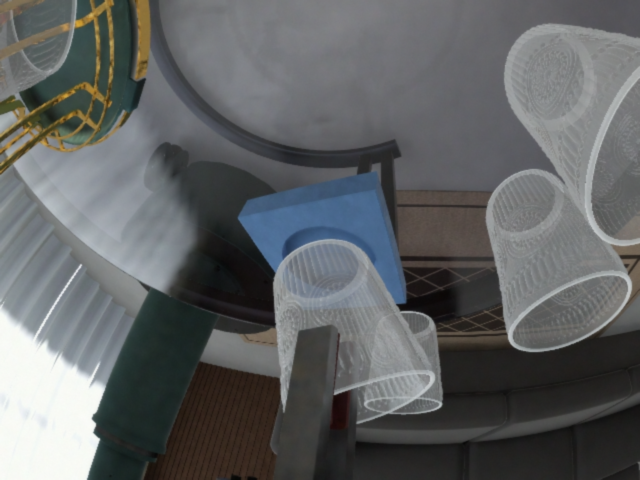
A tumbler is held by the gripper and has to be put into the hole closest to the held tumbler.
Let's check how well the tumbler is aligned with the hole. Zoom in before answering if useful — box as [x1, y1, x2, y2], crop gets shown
[70, 90, 430, 450]
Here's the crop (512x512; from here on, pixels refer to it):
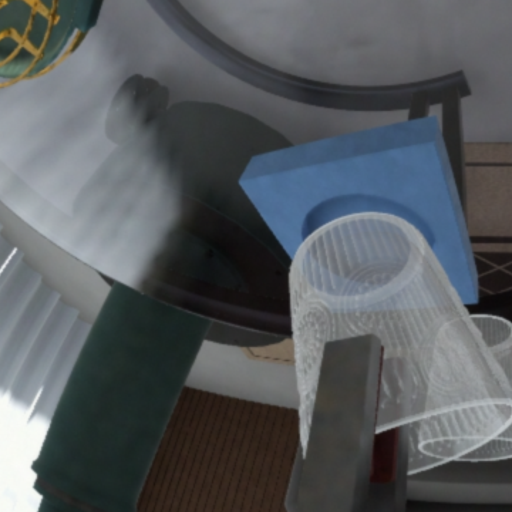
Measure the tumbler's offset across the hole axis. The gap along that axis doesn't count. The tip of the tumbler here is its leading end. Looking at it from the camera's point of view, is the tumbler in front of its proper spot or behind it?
front
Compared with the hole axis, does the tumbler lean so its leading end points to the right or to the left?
Left
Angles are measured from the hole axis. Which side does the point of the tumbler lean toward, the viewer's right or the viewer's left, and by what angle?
The viewer's left, 22°
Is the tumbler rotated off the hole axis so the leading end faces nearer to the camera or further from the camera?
Further
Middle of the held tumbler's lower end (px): (357, 260)
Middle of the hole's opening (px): (367, 244)
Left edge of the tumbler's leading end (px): (292, 264)
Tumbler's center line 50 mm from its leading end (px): (384, 346)
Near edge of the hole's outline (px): (378, 196)
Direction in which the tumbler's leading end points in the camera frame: [-0.22, -0.63, 0.74]
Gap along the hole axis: 20.5 mm
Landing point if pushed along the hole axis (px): (364, 230)
